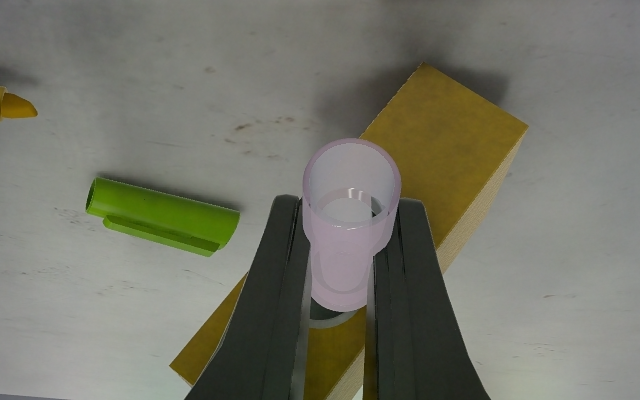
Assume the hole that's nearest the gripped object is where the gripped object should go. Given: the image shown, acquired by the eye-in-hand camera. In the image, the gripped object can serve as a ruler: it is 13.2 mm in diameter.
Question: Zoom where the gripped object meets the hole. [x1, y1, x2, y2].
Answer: [210, 140, 450, 380]
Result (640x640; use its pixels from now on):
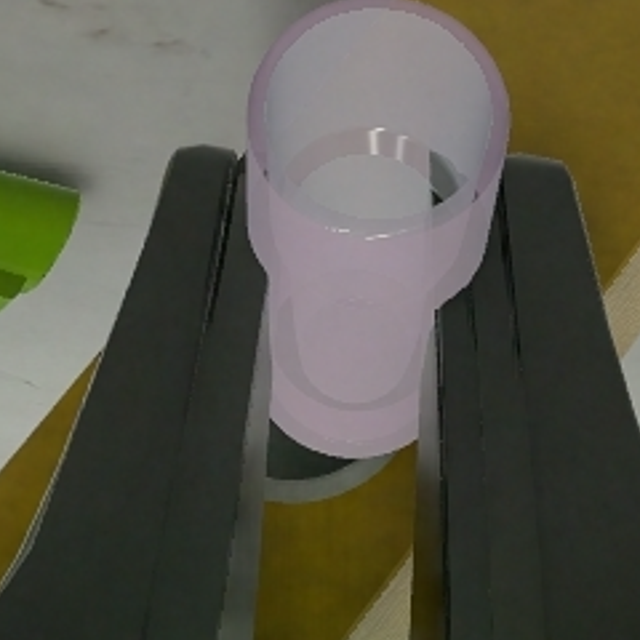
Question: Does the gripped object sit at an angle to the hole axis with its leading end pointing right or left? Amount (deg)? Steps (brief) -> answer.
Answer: Leading end at x=353, y=355
30 mm back along its center line: x=370, y=189
If it were straight, that would be at x=358, y=164
The difference has a component of 11.6 px right
At about 20.59 px/mm, that's 11.6 / 20.59 = 0.6 mm
Its tail end leans asin(0.6 / 30) = 1° that way, so its leading end points left
Final answer: Left, 1°
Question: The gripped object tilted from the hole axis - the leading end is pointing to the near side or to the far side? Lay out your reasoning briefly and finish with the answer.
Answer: If it were straight, the gripped object would be seen about 18° from end-on
It's seen about 16° from end-on
Its tail end leans 18 - 16 = 2° to the near side, so its leading end points to the far side
Final answer: Far side
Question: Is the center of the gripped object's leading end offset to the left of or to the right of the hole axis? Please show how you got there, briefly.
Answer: Leading end at x=353, y=355, hole at x=293, y=376
Gap along the axis ≈ 5.5 mm
Pushed straight in, it lands at x=353, y=381
Its miss has a component of 59.9 px right
Scale that way ≈ 15.42 px/mm
Offset = 59.9 / 15.42 = 3.9 mm
Final answer: Right
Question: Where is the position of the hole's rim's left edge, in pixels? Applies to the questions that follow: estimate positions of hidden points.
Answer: x=186, y=378
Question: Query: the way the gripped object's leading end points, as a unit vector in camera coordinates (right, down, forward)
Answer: [0.00, 0.36, 0.93]
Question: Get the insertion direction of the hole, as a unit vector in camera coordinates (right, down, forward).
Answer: [0.02, 0.40, 0.92]
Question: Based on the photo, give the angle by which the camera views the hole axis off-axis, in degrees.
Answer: 17°
